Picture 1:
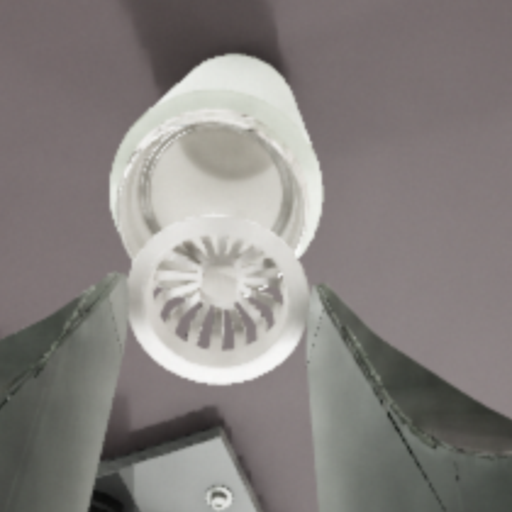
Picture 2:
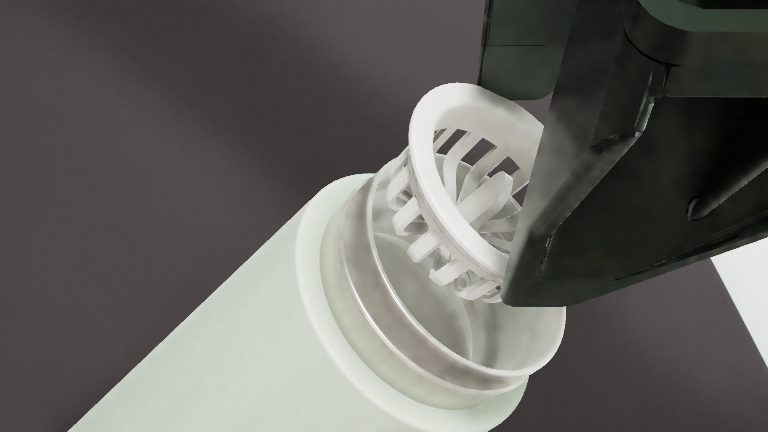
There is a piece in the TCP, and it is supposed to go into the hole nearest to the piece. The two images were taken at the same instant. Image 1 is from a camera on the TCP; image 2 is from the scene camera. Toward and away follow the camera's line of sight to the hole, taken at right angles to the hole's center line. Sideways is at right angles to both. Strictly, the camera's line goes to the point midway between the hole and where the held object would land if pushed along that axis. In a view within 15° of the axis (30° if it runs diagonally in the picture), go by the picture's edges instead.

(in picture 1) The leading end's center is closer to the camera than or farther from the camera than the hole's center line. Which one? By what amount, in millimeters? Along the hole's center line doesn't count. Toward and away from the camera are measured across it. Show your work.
Picture 1: leading end at (220, 275), hole at (210, 215)
Picture 2: leading end at (450, 230), hole at (471, 258)
Let g be the gap along the axis, d the offset away from picture 1's camera, and s the offset to the right in picture 1
s ≈ 5.5 mm
In picture 1 it looks 14.4 mm out along the axis: 0.3 g + 0.95 d - 0.05 s = 14.4
In picture 2 it looks 0.1 mm out along the axis: 0.79 g - 0.38 d - 0.48 s = 0.1
Solving: g = 9.5 mm, d = 12.5 mm
Final answer: 12.5 mm farther

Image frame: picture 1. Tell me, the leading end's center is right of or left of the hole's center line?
right

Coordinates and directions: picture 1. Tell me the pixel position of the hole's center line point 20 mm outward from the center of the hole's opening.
(204, 240)

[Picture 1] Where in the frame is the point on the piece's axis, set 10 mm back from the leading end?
(218, 291)

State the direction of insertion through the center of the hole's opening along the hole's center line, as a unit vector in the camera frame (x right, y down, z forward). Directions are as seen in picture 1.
[0.08, -0.34, 0.94]

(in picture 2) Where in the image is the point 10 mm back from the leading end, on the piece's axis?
(484, 202)

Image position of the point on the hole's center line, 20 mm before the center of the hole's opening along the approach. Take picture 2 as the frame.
(539, 207)

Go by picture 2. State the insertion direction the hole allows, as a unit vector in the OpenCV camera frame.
[-0.58, 0.50, 0.64]

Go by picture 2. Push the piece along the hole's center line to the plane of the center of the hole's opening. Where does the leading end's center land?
(419, 254)

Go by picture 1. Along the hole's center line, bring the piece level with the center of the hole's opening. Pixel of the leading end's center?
(222, 262)
